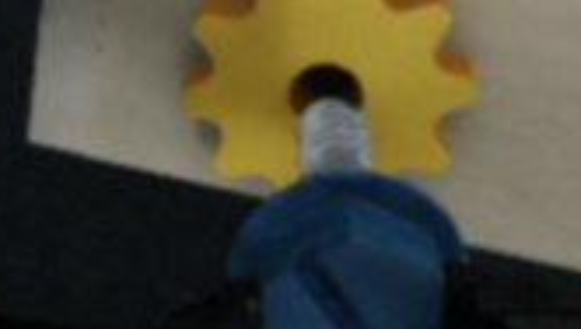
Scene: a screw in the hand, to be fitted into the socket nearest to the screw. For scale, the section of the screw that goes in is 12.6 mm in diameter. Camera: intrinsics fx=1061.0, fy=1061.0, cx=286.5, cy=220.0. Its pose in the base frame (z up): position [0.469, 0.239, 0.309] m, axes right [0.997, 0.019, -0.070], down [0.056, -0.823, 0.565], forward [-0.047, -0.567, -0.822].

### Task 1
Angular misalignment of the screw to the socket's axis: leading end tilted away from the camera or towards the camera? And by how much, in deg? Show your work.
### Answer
If it were straight, the screw would be seen about 29° from end-on
It's seen about 27° from end-on
Its back end leans 29 - 27 = 2° towards the camera, so its leading end points away from the camera
So: away, 2 degrees

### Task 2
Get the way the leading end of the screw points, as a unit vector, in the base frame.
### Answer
[-0.08, -0.04, -1.00]

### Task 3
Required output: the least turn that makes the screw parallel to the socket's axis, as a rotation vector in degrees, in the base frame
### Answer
[3, -5, 0]

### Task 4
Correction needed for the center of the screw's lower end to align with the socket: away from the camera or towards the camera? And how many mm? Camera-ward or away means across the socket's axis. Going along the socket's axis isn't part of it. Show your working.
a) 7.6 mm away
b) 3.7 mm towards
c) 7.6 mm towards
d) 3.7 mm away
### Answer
Leading end at (327, 125), socket at (325, 97)
Gap along the axis ≈ 3.6 mm
Pushed straight in, it lands at (328, 116)
Its miss has a component of 18.1 px away from the camera
Scale that way ≈ 4.86 px/mm
Offset = 18.1 / 4.86 = 3.7 mm
So: b

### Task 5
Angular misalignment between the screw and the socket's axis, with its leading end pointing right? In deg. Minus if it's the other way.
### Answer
-5

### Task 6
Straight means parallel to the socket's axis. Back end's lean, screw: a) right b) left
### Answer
a

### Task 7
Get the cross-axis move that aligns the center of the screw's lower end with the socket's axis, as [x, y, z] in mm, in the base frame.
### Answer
[-0.6, 3.7, 0.0]

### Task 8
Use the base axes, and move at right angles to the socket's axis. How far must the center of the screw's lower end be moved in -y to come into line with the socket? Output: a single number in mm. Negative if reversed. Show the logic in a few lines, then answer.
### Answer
Move right ≈ -0.7 mm, along [1.00, -0.03, 0.00]
Move away from the camera ≈ -3.7 mm, along [-0.03, -1.00, 0.00]
y: -0.7 × -0.03 + -3.7 × -1.0 = 3.7 mm
So: -3.7

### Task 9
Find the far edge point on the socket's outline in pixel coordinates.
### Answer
(323, 130)

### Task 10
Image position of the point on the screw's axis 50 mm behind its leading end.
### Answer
(343, 287)

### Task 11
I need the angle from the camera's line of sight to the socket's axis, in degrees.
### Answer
28 degrees

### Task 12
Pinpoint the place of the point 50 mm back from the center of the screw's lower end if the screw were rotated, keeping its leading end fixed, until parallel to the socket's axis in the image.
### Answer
(313, 299)

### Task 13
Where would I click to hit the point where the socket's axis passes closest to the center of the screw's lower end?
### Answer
(325, 107)
